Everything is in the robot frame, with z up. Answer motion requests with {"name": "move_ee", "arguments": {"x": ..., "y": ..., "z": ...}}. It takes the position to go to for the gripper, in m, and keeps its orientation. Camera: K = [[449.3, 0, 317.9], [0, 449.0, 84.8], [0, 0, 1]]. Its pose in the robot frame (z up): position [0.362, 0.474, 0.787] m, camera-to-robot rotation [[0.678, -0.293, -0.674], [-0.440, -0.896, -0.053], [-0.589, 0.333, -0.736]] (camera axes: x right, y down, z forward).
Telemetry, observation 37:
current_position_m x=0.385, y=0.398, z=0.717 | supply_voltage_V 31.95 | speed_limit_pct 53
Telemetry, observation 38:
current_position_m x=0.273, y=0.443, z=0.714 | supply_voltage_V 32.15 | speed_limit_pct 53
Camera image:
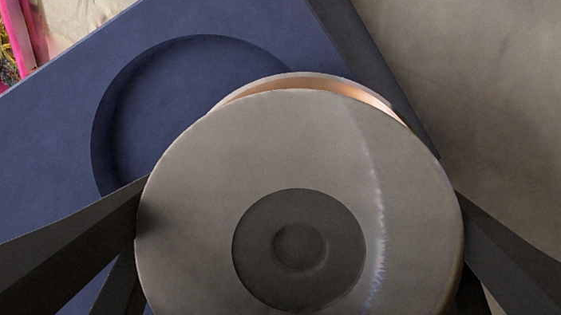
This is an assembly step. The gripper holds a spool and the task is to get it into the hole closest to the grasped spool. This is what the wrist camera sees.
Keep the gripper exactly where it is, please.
{"name": "move_ee", "arguments": {"x": 0.273, "y": 0.443, "z": 0.714}}
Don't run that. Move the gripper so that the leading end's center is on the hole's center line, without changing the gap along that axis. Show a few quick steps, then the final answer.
Now at x=0.273, y=0.443, z=0.714
Move by x=-0.017, y=0.021, z=0.015
x: 0.273 - 0.017 = 0.256
y: 0.443 + 0.021 = 0.464
z: 0.714 + 0.015 = 0.729
So: {"name": "move_ee", "arguments": {"x": 0.256, "y": 0.464, "z": 0.729}}
